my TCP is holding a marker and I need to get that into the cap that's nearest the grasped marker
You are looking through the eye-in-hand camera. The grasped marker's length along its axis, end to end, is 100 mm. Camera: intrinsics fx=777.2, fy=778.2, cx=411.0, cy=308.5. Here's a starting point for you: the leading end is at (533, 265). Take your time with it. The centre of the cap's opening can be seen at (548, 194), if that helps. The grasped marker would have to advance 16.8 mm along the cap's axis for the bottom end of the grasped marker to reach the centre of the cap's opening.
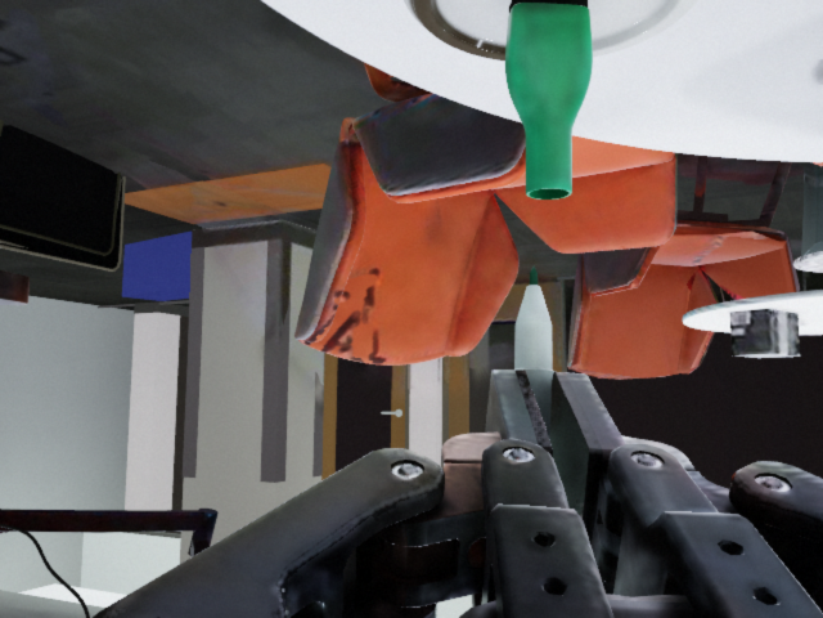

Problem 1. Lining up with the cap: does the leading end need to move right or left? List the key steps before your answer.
Leading end at (533, 265), cap at (548, 194)
Gap along the axis ≈ 16.8 mm
Pushed straight in, it lands at (533, 194)
Its miss has a component of 15.3 px left
Scale that way ≈ 4.33 px/mm
Offset = 15.3 / 4.33 = 3.5 mm
So: right
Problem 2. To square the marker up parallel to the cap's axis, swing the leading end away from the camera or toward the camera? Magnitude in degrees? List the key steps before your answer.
If it were straight, the marker would be seen about 80° from end-on
It's seen about 75° from end-on
Its rear end leans 80 - 75 = 5° toward the camera, so its leading end points away from the camera
So: toward, 5 degrees
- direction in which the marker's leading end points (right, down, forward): [0.04, -0.98, 0.21]
